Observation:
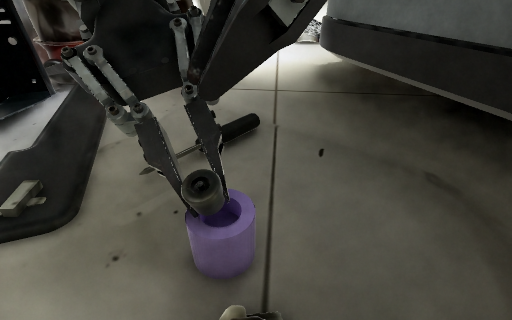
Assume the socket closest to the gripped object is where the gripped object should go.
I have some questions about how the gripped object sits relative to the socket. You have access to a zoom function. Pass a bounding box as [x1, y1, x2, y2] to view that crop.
[160, 130, 280, 250]
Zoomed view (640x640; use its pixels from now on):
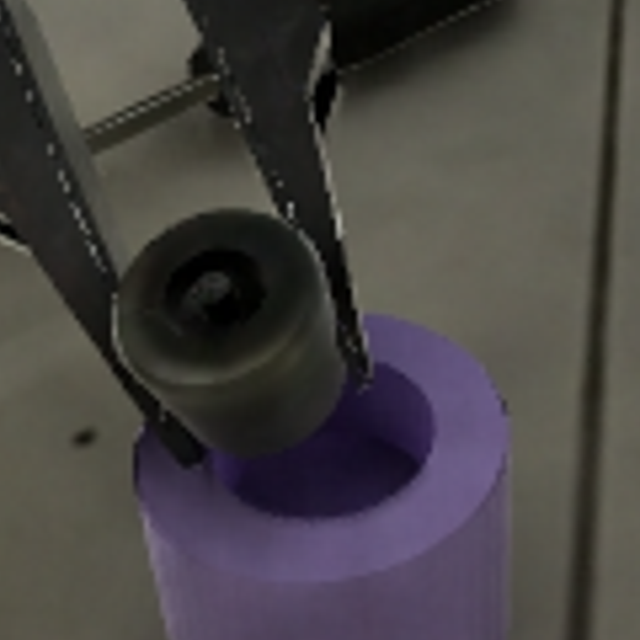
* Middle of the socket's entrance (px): (323, 432)
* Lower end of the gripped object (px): (265, 383)
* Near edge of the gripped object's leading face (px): (279, 459)
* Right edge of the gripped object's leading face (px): (348, 363)
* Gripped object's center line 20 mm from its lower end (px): (210, 286)
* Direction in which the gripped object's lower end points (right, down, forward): [0.11, 0.58, 0.80]
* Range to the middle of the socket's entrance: 14.5 cm
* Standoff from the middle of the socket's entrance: 3 mm
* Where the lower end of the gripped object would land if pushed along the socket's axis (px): (268, 404)
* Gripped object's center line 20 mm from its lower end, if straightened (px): (245, 232)
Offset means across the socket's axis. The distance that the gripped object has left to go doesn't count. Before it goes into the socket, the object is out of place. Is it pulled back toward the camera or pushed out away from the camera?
Pushed out
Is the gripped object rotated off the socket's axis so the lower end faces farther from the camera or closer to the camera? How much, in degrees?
Farther, 18°
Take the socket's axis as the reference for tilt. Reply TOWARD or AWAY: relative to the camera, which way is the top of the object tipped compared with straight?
TOWARD
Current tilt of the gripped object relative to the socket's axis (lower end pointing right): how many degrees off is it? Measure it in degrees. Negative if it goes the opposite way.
11
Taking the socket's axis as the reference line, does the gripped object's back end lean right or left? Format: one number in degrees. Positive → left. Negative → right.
11
